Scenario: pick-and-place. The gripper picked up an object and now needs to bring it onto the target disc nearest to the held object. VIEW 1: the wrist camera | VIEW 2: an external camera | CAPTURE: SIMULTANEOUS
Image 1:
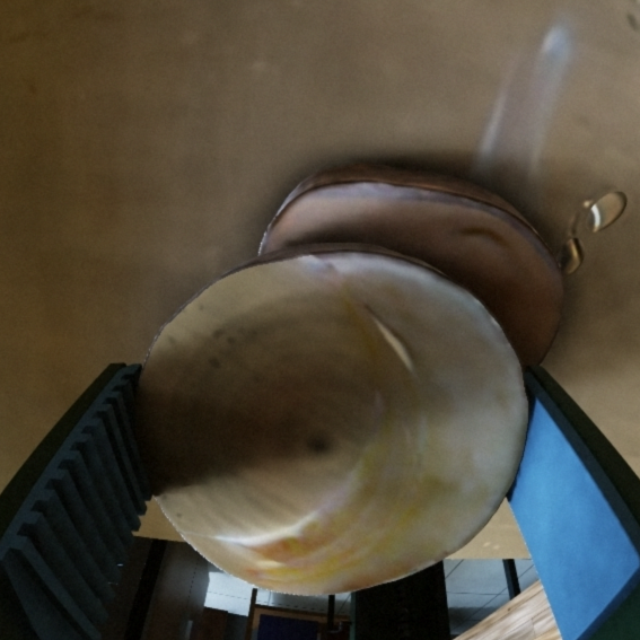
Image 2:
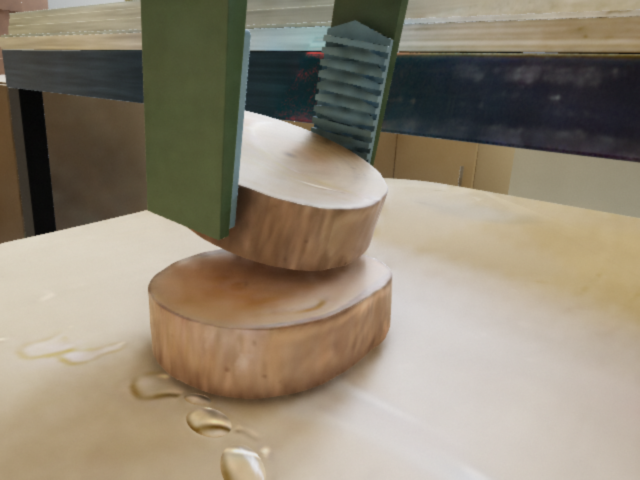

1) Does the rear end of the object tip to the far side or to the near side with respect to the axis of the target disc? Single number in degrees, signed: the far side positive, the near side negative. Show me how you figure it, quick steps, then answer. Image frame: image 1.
Leading end at (331, 414)
10 mm back along its center line: (329, 435)
If it were straight, that would be at (329, 448)
The difference has a component of 11.3 px to the near side
At about 3.65 px/mm, that's 11.3 / 3.65 = 3.1 mm
Its rear end leans asin(3.1 / 10) = 18° that way, so its leading end points to the far side
Final answer: -18
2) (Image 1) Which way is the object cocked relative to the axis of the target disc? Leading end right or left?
Left
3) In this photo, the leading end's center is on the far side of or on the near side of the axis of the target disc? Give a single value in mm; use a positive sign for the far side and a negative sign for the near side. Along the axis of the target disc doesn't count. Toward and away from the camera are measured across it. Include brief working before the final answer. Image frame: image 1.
Image 1: leading end at (331, 414), target disc at (416, 310)
Image 2: leading end at (264, 205), target disc at (278, 276)
Let g be the gap along the axis, d the offset away from image 1's camera, and s the offset to the right in image 1
s ≈ -19.3 mm
In image 1 it looks 16.7 mm out along the axis: 0.48 g + 0.85 d + 0.19 s = 16.7
In image 2 it looks 22.4 mm out along the axis: 0.93 g + 0.16 d - 0.32 s = 22.4
Solving: g = 14.8 mm, d = 15.6 mm
Final answer: 15.6
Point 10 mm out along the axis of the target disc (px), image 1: (422, 334)
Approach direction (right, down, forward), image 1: [0.04, -0.68, 0.73]
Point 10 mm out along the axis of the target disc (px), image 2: (279, 242)
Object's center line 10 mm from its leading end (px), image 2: (273, 177)
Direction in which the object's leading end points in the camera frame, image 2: [-0.32, 0.85, 0.42]
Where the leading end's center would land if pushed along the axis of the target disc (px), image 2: (263, 249)
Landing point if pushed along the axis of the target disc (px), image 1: (334, 372)
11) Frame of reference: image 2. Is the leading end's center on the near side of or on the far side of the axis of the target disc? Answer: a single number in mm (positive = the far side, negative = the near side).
24.3
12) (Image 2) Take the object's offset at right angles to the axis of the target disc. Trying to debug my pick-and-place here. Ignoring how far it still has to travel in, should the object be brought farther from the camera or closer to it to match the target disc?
Closer
